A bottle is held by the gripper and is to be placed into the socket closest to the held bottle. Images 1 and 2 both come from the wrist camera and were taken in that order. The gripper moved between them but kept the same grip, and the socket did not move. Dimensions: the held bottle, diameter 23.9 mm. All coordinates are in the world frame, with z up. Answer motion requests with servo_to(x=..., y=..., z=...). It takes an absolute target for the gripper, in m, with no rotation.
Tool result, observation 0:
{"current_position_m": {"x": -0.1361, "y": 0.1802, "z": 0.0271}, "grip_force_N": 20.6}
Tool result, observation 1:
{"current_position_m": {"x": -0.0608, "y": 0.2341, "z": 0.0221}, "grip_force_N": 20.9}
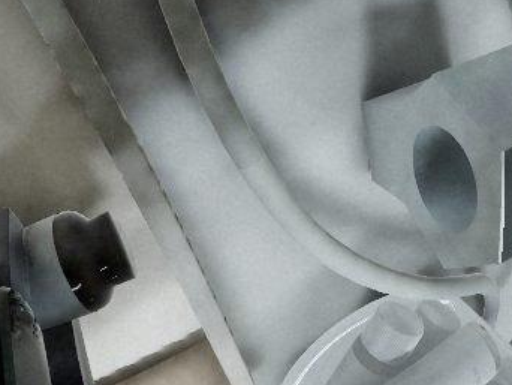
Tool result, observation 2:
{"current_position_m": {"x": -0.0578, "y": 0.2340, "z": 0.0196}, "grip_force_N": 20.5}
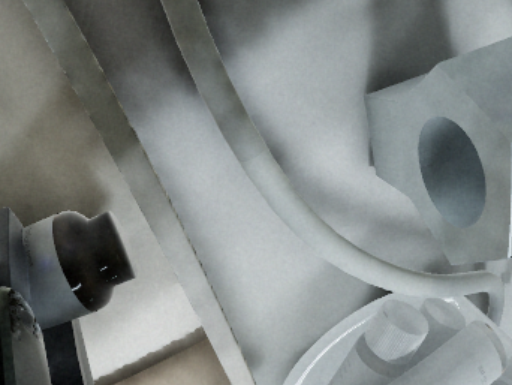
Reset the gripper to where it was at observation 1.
servo_to(x=-0.0608, y=0.2341, z=0.0221)
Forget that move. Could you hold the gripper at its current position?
servo_to(x=-0.0578, y=0.2340, z=0.0196)
